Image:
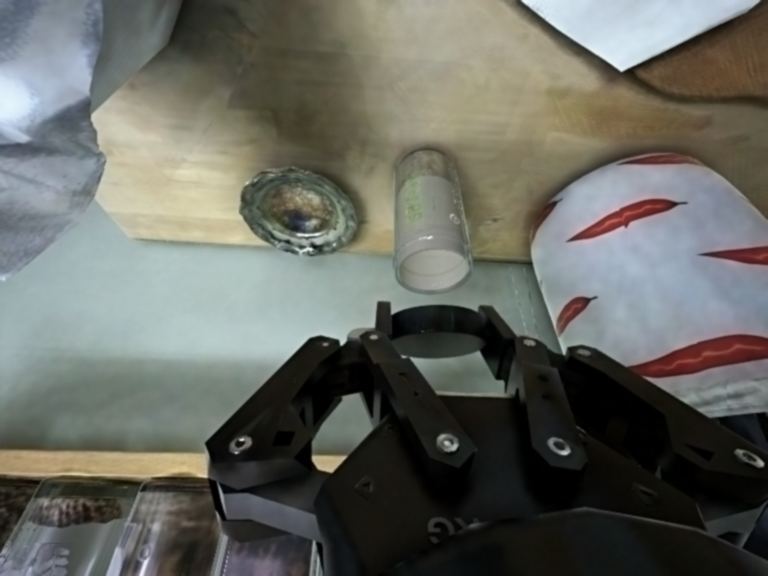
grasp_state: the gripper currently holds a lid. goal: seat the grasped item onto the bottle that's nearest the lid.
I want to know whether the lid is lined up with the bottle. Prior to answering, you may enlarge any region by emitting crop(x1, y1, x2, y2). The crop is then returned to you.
crop(310, 170, 500, 360)
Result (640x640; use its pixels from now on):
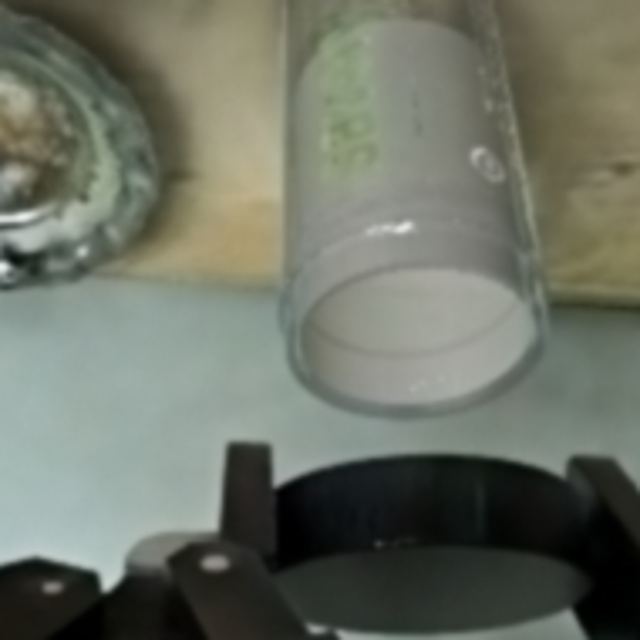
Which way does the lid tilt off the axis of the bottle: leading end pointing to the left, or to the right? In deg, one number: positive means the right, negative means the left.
1
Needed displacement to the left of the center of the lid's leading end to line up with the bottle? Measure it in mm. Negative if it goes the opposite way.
-1.9
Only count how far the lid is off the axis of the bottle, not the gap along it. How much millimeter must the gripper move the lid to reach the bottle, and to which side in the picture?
1.9 mm to the right
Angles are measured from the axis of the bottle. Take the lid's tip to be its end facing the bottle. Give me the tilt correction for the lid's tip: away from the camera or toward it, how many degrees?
Away from the camera, 8°
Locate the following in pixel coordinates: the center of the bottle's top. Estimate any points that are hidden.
(414, 348)
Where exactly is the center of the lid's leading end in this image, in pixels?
(417, 517)
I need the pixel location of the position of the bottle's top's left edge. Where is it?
(285, 359)
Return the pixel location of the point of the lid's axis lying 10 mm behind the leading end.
(420, 579)
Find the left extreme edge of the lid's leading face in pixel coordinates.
(257, 523)
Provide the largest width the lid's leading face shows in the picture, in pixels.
329 px
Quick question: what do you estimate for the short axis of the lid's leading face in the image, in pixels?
112 px
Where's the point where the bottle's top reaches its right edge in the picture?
(549, 336)
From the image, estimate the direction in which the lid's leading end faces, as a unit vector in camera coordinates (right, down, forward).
[0.02, -0.90, 0.44]
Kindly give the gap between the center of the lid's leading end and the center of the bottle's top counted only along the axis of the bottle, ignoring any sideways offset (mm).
34.0 mm
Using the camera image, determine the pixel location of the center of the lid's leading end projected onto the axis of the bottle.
(429, 519)
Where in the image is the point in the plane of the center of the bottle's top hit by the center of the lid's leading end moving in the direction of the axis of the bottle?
(403, 345)
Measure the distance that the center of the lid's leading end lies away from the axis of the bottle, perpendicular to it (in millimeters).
2.2 mm
